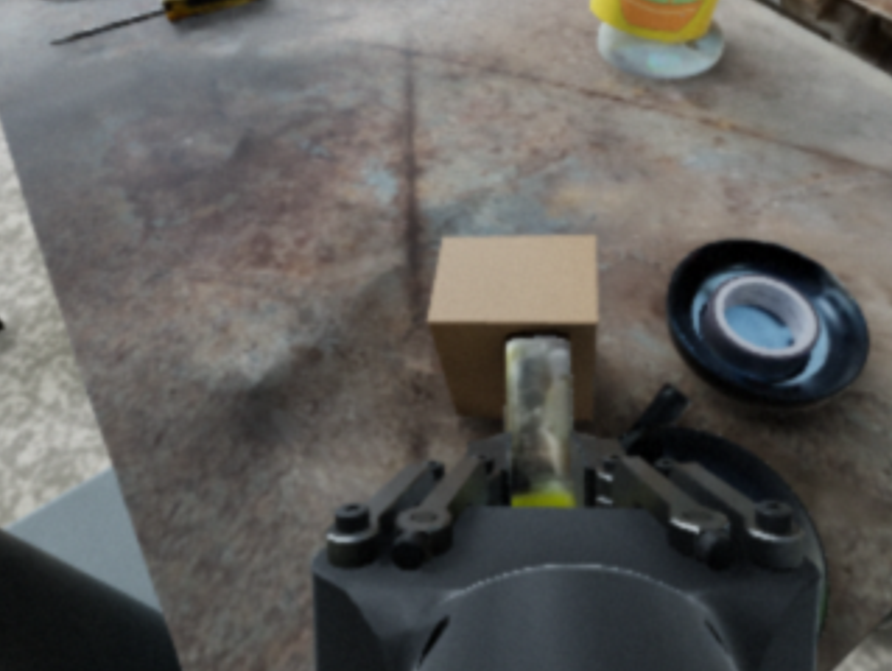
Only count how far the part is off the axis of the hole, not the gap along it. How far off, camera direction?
4 mm too close to the camera.
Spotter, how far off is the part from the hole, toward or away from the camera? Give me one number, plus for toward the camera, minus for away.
+4 mm
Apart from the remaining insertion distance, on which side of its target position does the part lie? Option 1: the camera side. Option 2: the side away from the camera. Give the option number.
1
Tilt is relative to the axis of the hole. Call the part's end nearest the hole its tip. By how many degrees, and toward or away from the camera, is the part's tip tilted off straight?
5 degrees, toward the camera.
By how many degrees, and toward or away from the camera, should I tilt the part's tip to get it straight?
5 degrees, away from the camera.
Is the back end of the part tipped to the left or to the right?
right
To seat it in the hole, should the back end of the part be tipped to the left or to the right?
left
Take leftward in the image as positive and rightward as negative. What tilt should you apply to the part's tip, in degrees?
-5°
